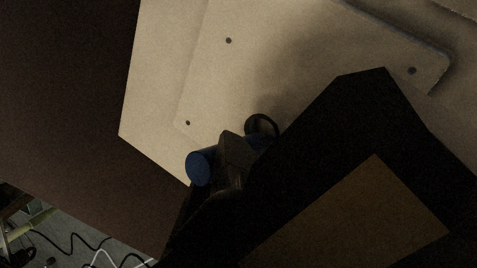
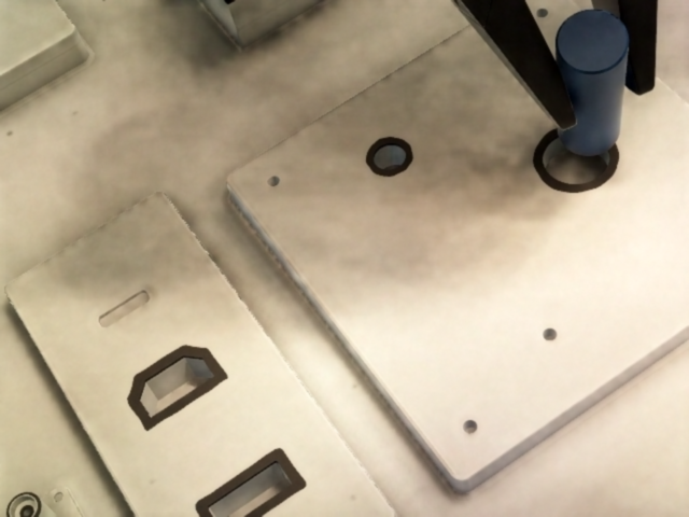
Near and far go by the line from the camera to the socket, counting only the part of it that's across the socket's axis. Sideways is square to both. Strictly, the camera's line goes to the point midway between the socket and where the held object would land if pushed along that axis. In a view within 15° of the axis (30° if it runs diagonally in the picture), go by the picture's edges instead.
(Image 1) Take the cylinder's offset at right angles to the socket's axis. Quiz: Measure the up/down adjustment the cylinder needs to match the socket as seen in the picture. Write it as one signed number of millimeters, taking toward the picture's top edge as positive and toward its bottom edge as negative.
+4.4 mm
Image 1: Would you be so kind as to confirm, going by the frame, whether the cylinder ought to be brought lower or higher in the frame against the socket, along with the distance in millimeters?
Higher, 4.4 mm
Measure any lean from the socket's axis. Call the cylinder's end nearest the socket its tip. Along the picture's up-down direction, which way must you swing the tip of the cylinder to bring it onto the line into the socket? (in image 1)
Upward
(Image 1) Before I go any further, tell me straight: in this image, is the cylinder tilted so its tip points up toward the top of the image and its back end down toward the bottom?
No
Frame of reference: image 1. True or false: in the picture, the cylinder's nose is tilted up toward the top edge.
False
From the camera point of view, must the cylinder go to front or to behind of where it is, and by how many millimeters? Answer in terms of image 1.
To front, 5.3 mm
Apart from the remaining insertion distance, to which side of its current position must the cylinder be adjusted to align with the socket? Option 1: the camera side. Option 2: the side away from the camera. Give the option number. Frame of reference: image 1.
1
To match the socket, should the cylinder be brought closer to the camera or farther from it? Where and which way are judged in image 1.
Closer
